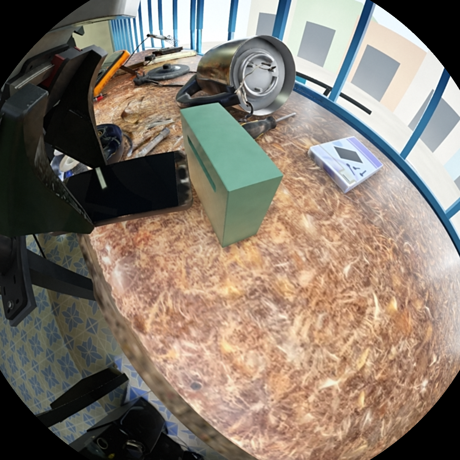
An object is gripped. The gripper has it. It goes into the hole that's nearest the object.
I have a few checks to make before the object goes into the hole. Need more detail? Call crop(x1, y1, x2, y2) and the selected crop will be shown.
crop(20, 90, 230, 300)
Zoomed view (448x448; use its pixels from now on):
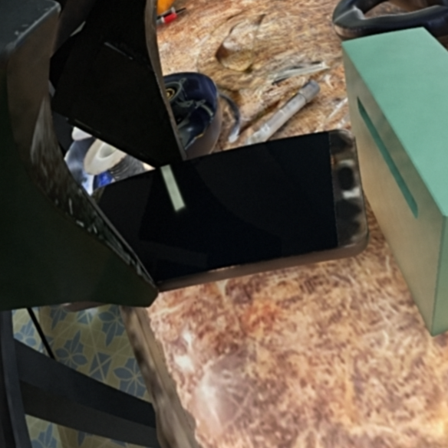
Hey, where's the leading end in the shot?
[361, 182]
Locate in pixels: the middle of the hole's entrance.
[383, 149]
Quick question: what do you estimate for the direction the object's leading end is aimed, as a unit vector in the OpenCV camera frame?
[0.97, -0.16, 0.20]
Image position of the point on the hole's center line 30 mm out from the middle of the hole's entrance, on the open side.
[310, 172]
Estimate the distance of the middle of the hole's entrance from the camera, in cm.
16.2 cm
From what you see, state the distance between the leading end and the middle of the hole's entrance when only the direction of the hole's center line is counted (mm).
10.5 mm
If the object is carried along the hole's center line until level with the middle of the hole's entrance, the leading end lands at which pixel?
[384, 175]
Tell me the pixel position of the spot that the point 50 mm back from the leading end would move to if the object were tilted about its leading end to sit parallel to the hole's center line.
[249, 222]
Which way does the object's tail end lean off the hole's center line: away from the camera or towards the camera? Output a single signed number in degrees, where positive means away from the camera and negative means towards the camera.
6.9
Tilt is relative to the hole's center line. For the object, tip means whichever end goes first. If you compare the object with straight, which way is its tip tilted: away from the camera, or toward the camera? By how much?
Toward the camera, 6.9 degrees
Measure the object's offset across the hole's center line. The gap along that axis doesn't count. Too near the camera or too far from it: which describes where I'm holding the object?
Too far from it.
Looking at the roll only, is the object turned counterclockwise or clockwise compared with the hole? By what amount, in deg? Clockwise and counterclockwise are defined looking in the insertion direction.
counterclockwise, 1.0°
